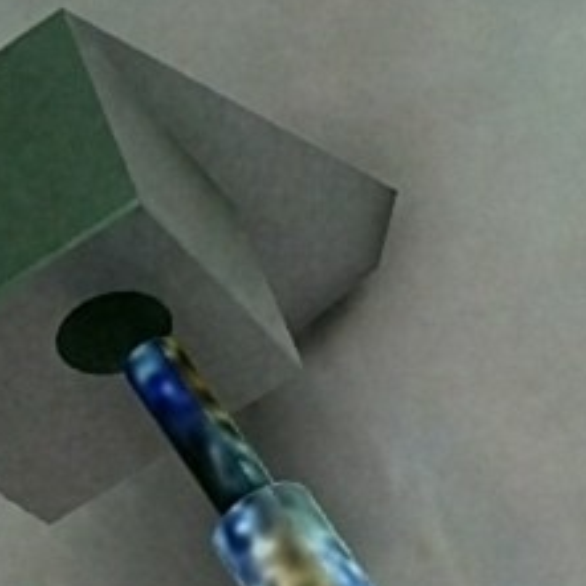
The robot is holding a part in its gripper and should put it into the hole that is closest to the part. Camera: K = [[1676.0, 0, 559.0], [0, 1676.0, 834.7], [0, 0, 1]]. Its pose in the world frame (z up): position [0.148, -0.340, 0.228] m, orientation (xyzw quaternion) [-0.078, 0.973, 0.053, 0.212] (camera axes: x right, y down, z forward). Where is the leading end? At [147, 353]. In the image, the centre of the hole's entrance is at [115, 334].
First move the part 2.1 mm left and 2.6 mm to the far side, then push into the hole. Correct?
No. That move goes the wrong way. Tilt the part's back end 11.9° left and 9.3° to the near side, pivoting on its leading end. Shift the part 2.1 mm left and 2.6 mm to the near side. Then guide it straight in.

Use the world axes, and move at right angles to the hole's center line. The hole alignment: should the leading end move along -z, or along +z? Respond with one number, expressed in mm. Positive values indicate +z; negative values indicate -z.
+3.3

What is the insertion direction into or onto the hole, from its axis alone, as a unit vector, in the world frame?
[0.63, -0.75, -0.20]

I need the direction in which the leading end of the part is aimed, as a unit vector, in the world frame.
[0.71, -0.71, 0.05]

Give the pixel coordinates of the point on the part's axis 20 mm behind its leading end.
[260, 518]

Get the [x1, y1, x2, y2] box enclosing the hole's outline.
[55, 290, 173, 375]

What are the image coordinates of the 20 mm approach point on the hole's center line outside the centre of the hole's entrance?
[180, 503]

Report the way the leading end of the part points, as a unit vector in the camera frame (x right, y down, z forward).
[-0.56, -0.81, 0.15]

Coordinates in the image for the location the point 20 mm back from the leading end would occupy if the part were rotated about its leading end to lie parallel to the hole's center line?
[213, 521]

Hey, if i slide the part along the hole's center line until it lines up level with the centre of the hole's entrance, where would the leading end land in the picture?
[143, 344]

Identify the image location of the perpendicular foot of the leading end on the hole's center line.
[118, 343]
